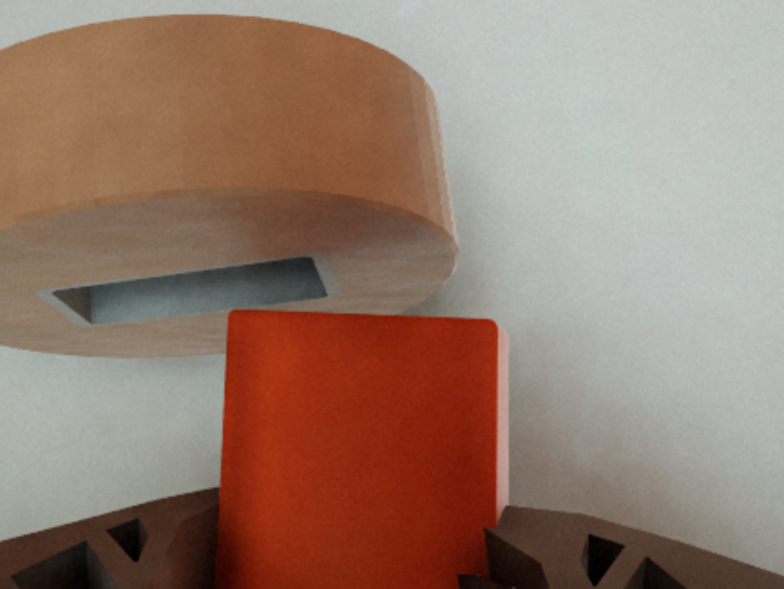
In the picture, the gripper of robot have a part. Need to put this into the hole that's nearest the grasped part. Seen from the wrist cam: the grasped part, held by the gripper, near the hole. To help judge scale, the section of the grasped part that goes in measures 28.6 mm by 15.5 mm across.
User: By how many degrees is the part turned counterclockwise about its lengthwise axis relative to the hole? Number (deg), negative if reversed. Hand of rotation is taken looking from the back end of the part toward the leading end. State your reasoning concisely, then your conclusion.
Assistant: Across its leading end, its midline runs from [246, 313] to [503, 317]
Matched to the hole, that would run from [242, 312] to [503, 319]
So it's rolled about 8° counterclockwise
So: +8

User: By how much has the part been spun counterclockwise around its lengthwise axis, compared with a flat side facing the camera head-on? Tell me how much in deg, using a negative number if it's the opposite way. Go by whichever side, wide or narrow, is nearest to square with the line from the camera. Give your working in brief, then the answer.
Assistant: Across its leading end, its midline runs from [246, 313] to [503, 317]
Square to the camera, that would run from [241, 310] to [503, 320]
So it's rolled about 12° counterclockwise
So: +12

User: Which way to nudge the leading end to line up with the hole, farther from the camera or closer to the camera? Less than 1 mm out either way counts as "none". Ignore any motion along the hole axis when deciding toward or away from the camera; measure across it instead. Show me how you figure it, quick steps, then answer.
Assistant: Leading end at [371, 315], hole at [195, 293]
Gap along the axis ≈ 7.6 mm
Pushed straight in, it lands at [364, 250]
Its miss has a component of 28.7 px closer to the camera
Scale that way ≈ 2.64 px/mm
Offset = 28.7 / 2.64 = 10.9 mm
So: farther

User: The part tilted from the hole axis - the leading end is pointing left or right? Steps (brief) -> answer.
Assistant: Leading end at [371, 315]
20 mm back along its center line: [365, 504]
If it were straight, that would be at [392, 503]
The difference has a component of 25.6 px left
At about 9.57 px/mm, that's 25.6 / 9.57 = 2.7 mm
Its back end leans asin(2.7 / 20) = 8° that way, so its leading end points right
So: right

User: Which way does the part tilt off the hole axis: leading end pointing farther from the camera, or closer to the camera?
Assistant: closer

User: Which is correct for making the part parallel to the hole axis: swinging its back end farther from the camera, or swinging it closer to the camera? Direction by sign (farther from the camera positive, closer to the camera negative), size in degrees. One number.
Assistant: -9

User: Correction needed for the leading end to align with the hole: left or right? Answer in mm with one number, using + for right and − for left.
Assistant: -19.7

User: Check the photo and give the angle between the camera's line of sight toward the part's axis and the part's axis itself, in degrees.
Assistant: 84°

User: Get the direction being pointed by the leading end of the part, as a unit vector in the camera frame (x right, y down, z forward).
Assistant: [0.04, -0.98, 0.17]

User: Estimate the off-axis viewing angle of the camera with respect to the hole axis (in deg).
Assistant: 73°
